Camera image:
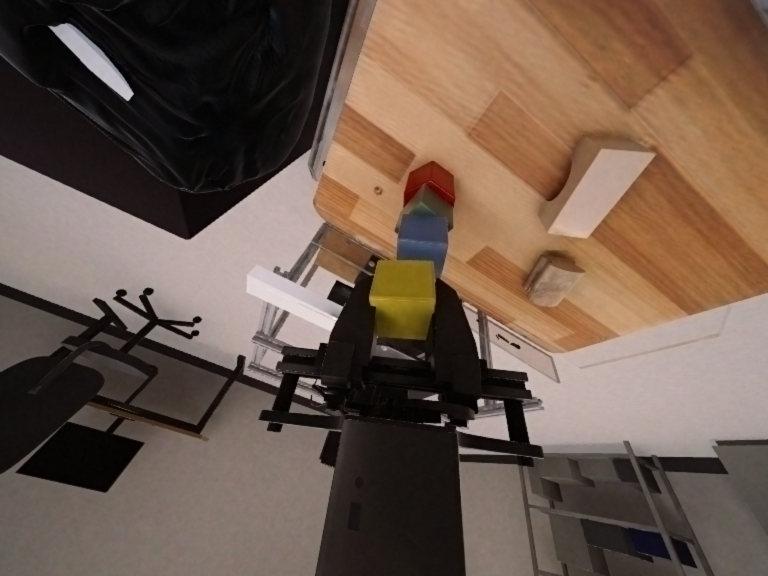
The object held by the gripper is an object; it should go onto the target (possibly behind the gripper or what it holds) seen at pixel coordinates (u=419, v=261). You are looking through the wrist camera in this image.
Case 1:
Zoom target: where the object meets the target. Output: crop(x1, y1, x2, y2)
crop(320, 190, 480, 350)
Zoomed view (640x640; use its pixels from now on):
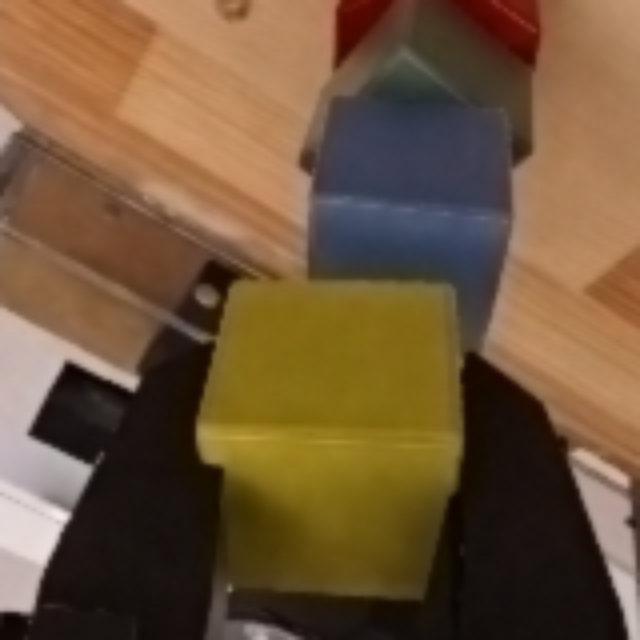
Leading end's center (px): (343,362)
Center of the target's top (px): (399,284)
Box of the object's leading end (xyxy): [231, 274, 455, 441]
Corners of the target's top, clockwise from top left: (306,193), (516,216), (482,365), (303,340)
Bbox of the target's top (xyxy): [303, 193, 516, 365]
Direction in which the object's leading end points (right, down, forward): [0.14, -0.67, 0.73]
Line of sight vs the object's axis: 40.6°
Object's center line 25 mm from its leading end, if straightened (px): (312,506)
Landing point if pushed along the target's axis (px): (360,280)
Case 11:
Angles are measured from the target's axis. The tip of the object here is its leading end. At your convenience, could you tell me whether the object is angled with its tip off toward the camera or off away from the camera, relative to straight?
Away
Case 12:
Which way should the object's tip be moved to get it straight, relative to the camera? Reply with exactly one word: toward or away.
toward
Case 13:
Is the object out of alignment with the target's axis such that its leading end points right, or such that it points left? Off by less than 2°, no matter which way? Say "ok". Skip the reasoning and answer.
Left
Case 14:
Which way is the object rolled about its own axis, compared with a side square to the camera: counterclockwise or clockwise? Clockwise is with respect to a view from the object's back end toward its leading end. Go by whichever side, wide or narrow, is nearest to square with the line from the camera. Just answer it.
Counterclockwise
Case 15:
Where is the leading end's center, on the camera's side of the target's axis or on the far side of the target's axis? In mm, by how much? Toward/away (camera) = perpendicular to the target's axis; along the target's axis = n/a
Far side, 0.5 mm
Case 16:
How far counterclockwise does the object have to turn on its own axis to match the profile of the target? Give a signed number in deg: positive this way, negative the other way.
-4.4
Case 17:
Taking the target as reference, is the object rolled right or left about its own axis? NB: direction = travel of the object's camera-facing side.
Left
